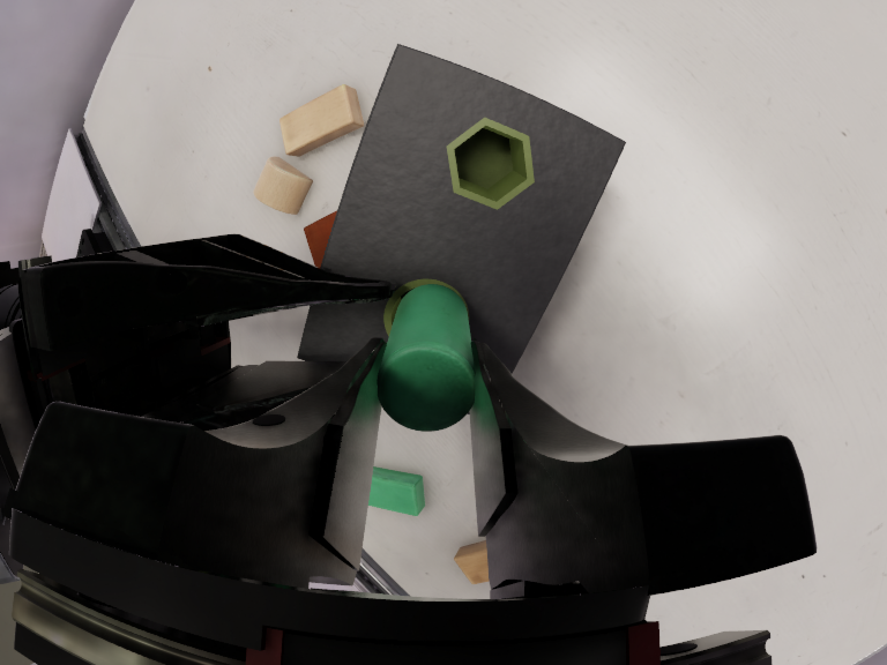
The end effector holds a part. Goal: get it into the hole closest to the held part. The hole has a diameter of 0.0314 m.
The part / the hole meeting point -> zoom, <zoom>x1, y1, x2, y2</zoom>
<zoom>300, 190, 560, 450</zoom>
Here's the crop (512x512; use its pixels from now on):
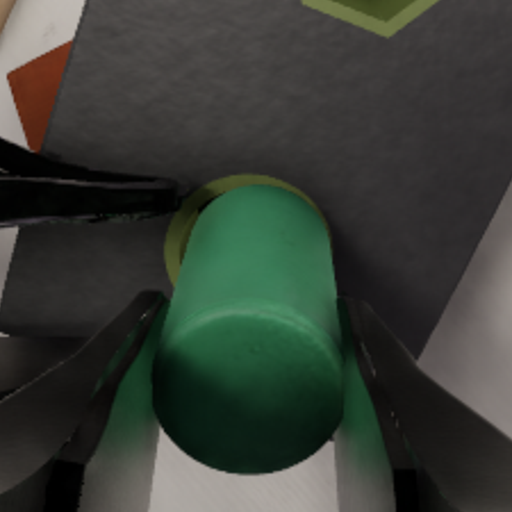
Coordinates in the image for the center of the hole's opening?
(248,255)
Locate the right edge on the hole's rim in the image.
(319,260)
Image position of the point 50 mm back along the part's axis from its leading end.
(251,359)
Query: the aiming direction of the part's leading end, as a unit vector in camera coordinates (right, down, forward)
[0.00, -0.38, 0.92]
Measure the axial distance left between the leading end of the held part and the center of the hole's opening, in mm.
5.4 mm
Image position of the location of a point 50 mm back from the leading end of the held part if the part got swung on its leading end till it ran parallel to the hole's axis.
(251,378)
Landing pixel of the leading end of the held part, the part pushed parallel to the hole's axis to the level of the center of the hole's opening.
(259,240)
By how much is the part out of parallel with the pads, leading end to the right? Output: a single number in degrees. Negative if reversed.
0
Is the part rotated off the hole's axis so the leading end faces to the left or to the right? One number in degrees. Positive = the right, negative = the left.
0
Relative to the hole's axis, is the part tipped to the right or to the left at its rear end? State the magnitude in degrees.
0 deg
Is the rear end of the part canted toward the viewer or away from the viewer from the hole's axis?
Toward
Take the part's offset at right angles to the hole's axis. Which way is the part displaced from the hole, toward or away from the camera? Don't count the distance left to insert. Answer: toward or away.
toward
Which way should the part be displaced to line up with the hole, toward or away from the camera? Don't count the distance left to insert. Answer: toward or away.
away
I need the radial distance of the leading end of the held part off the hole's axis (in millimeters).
4.3 mm
